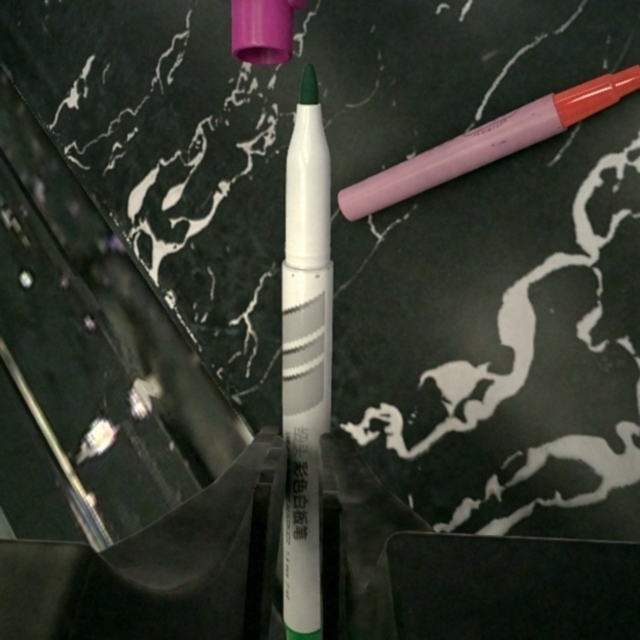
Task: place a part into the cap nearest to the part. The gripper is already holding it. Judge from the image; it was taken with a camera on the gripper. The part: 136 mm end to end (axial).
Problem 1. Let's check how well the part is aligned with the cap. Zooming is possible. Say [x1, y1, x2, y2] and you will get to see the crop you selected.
[210, 20, 450, 260]
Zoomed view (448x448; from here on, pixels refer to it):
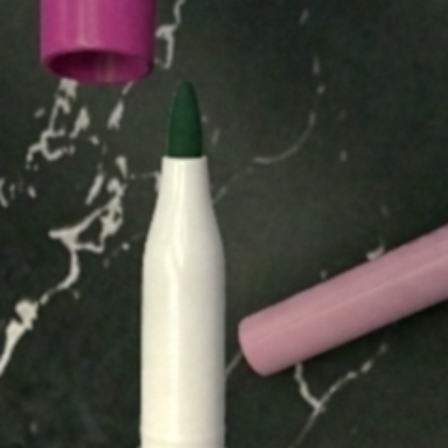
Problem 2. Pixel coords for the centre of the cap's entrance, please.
(98, 67)
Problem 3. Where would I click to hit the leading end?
(185, 80)
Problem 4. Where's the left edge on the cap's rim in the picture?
(48, 65)
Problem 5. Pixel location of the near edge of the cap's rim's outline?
(96, 50)
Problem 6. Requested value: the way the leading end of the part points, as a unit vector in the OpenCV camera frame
[0.01, -0.92, -0.39]
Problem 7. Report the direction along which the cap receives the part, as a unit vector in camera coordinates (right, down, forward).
[0.02, -1.00, -0.07]
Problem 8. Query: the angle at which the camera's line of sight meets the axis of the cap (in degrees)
73
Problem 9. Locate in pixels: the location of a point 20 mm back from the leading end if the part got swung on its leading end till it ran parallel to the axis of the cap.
(181, 299)
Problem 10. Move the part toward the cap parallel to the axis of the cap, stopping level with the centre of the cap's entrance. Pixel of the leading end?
(185, 56)
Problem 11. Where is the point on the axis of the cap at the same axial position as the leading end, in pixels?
(97, 90)
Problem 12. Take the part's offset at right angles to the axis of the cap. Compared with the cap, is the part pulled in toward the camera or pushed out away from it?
Pulled in
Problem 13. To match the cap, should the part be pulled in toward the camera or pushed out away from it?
Pushed out
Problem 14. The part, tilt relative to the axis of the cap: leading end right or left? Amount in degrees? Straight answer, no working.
1 degree left
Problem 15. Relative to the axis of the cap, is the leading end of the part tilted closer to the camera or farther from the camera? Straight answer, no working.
Closer
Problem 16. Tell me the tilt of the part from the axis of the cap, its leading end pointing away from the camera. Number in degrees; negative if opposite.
-19
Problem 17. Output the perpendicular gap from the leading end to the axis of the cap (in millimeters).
9.2
